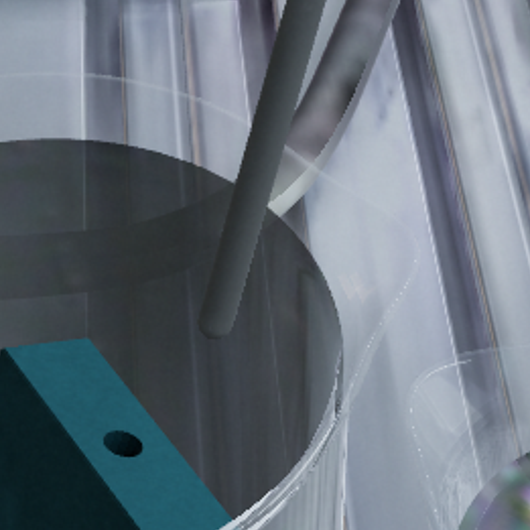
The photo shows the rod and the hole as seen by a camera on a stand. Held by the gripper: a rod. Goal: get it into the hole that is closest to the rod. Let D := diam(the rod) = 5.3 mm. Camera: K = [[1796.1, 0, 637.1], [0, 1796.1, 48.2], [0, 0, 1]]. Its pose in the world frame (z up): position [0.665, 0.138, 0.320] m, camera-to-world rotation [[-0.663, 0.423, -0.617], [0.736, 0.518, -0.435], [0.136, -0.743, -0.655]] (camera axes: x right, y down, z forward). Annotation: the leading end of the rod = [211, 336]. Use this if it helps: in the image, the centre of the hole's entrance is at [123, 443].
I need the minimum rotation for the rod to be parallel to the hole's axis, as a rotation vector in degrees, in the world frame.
[-5, -3, -2]

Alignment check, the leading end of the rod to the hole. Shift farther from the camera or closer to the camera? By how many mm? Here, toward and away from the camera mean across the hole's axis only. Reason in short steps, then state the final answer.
Leading end at [211, 336], hole at [123, 443]
Gap along the axis ≈ 22.8 mm
Pushed straight in, it lands at [162, 454]
Its miss has a component of 3.2 px farther from the camera
Scale that way ≈ 3.96 px/mm
Offset = 3.2 / 3.96 = 0.8 mm
Answer: closer, 0.8 mm

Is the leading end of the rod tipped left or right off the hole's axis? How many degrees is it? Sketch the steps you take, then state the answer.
Leading end at [211, 336]
50 mm back along its center line: [295, 39]
If it were straight, that would be at [330, 54]
The difference has a component of 38.3 px left
At about 7.12 px/mm, that's 38.3 / 7.12 = 5.4 mm
Its back end leans asin(5.4 / 50) = 6° that way, so its leading end points right
Answer: right, 6°

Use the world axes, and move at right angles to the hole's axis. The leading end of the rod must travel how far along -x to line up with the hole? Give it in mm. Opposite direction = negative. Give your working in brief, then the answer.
Move right ≈ -6.1 mm, along [-0.55, 0.79, -0.27]
Move farther from the camera ≈ -0.8 mm, along [-0.71, -0.61, -0.35]
x: -6.1 × -0.55 + -0.8 × -0.71 = 3.9 mm
Answer: -3.9

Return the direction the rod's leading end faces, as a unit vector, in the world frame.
[0.39, 0.10, -0.92]

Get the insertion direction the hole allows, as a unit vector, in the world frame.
[0.44, 0.00, -0.90]

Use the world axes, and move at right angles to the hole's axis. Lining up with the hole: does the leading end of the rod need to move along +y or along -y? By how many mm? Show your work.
Move right ≈ -6.1 mm, along [-0.55, 0.79, -0.27]
Move farther from the camera ≈ -0.8 mm, along [-0.71, -0.61, -0.35]
y: -6.1 × 0.79 + -0.8 × -0.61 = -4.3 mm
Answer: -y, 4.3 mm

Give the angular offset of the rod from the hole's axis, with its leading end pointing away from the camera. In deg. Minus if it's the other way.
-1
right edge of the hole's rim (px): [142, 450]
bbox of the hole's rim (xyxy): [102, 430, 143, 457]
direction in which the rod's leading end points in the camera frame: [-0.31, 0.90, 0.32]
